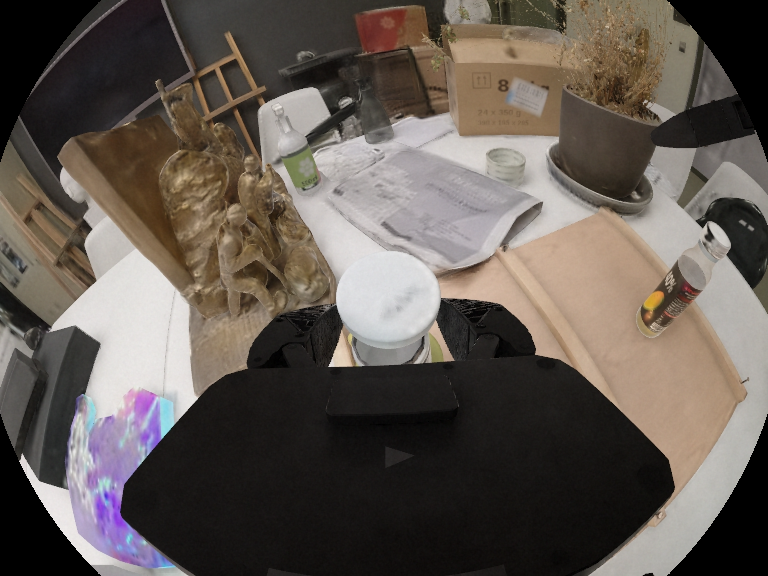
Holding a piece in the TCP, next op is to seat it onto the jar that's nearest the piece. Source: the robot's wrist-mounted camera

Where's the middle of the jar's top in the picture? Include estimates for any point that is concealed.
[387, 335]
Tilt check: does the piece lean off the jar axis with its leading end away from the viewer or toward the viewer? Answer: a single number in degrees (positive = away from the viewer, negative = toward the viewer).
7.5
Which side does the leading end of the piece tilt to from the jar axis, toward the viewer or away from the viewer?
away
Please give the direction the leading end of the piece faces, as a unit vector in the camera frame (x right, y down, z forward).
[0.04, 0.51, 0.86]
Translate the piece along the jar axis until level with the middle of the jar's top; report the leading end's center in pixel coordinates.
[398, 330]
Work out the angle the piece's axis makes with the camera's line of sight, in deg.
28.3
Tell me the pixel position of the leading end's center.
[388, 300]
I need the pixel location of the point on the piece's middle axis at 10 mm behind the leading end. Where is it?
[388, 292]
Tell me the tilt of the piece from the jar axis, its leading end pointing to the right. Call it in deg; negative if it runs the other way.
-6.8
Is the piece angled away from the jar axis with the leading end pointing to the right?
no
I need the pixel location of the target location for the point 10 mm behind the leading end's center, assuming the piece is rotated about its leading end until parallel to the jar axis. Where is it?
[385, 291]
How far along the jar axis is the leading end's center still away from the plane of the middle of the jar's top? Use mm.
39.3 mm
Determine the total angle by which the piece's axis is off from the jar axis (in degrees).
10.1
